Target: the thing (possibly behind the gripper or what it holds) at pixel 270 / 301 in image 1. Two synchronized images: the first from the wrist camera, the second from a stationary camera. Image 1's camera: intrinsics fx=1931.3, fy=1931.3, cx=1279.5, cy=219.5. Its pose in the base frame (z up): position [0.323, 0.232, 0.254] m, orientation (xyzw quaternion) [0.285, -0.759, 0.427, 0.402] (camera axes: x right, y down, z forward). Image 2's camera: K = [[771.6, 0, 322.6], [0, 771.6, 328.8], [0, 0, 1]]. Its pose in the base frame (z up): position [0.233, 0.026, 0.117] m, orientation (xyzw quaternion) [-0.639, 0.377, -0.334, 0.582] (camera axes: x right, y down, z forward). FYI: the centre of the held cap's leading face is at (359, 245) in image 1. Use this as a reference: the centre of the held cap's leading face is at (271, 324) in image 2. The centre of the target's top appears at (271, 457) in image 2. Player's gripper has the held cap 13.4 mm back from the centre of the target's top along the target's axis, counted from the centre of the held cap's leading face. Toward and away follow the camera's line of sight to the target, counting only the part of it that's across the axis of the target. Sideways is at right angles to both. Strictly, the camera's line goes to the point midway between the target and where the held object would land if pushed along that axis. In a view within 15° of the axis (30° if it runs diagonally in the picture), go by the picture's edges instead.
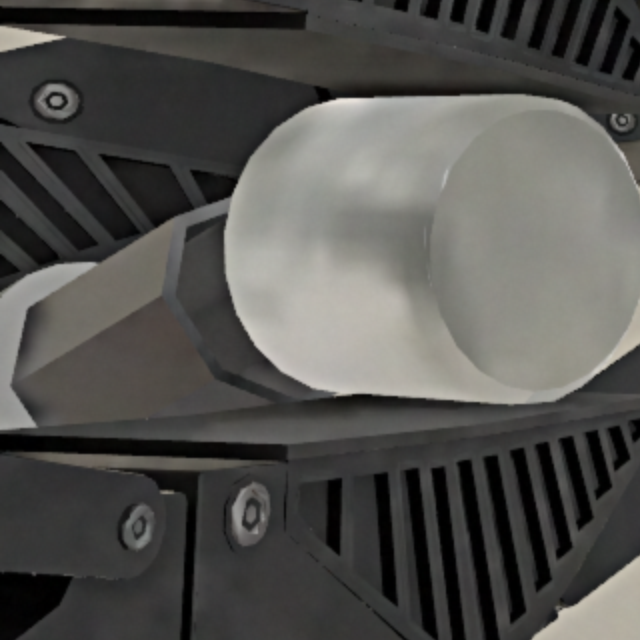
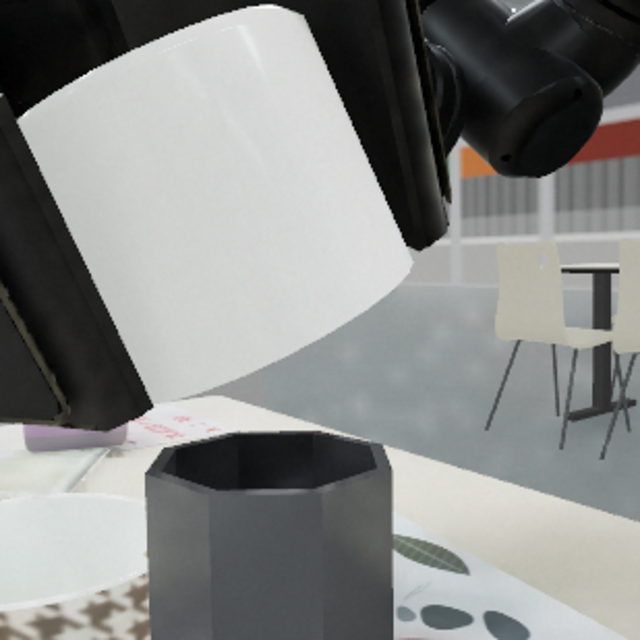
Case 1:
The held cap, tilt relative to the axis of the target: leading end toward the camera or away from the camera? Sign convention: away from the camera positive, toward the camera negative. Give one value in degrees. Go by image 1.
15

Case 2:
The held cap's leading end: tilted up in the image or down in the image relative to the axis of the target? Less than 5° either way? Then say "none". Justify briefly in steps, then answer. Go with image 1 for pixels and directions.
Leading end at (359, 245)
20 mm back along its center line: (502, 249)
If it were straight, that would be at (501, 162)
The difference has a component of 74.9 px down in the image
At about 10.37 px/mm, that's 74.9 / 10.37 = 7.2 mm
Its rear end leans asin(7.2 / 20) = 21° that way, so its leading end points up in the image
=> Up
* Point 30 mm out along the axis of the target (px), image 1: (477, 179)
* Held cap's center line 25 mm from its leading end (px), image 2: (150, 84)
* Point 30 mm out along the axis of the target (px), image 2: (265, 153)
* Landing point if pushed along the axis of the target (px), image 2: (273, 457)
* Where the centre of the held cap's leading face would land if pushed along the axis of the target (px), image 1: (269, 298)
